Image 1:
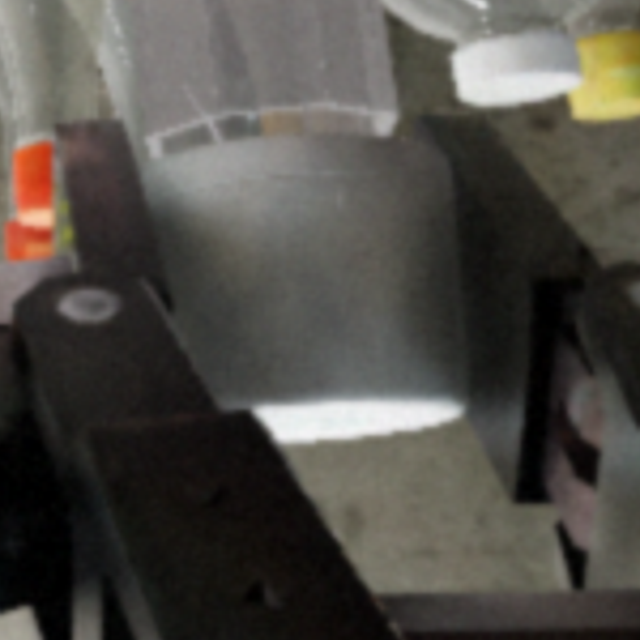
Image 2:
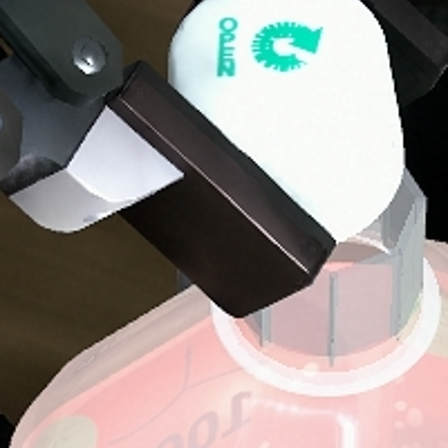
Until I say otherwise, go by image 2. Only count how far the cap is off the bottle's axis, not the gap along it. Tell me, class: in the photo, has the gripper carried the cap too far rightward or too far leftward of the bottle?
It has carried it too far leftward.
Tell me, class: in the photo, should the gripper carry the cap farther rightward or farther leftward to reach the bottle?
It should carry it farther rightward.
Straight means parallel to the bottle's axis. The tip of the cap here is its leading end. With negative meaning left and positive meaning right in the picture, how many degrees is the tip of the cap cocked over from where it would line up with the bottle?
4°
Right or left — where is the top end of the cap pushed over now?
It is pushed over to the left.
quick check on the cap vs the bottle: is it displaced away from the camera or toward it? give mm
away from the camera, 2.2 mm
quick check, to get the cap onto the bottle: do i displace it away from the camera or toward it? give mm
toward the camera, 2.2 mm
